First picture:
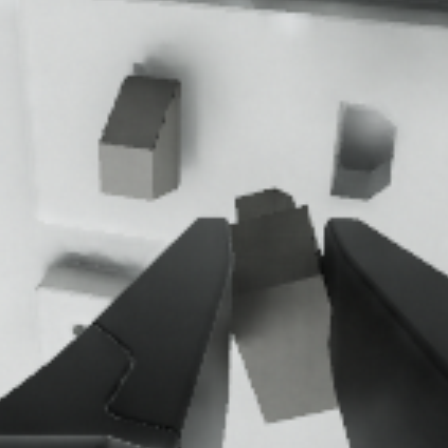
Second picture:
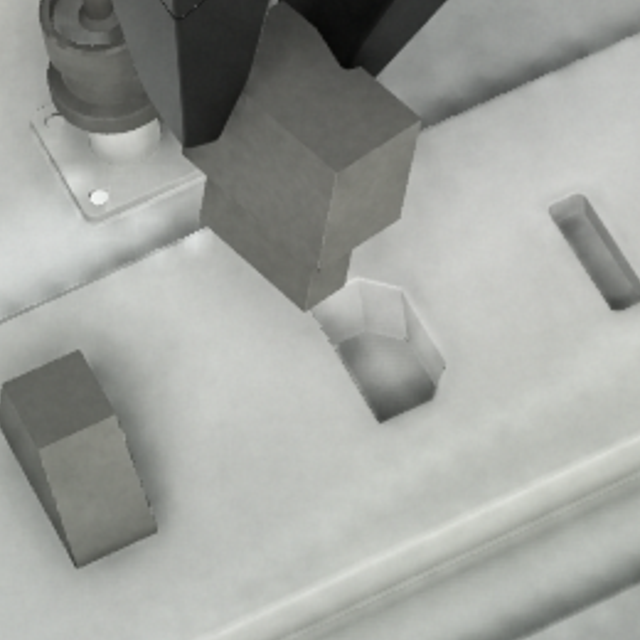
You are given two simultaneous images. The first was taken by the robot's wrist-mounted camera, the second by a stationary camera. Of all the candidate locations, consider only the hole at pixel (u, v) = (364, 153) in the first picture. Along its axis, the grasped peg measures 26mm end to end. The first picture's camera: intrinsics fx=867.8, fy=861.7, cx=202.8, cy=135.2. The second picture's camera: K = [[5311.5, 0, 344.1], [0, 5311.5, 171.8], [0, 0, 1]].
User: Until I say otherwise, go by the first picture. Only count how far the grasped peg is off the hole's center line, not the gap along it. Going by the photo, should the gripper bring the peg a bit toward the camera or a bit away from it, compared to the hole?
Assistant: A bit toward the camera, 2.7 mm.
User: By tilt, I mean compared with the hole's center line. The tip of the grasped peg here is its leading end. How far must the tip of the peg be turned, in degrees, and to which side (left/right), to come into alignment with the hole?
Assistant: 14 degrees, right
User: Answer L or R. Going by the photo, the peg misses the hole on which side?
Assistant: L
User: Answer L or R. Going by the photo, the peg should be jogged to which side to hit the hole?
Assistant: R
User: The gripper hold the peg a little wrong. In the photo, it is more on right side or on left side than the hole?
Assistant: Left side
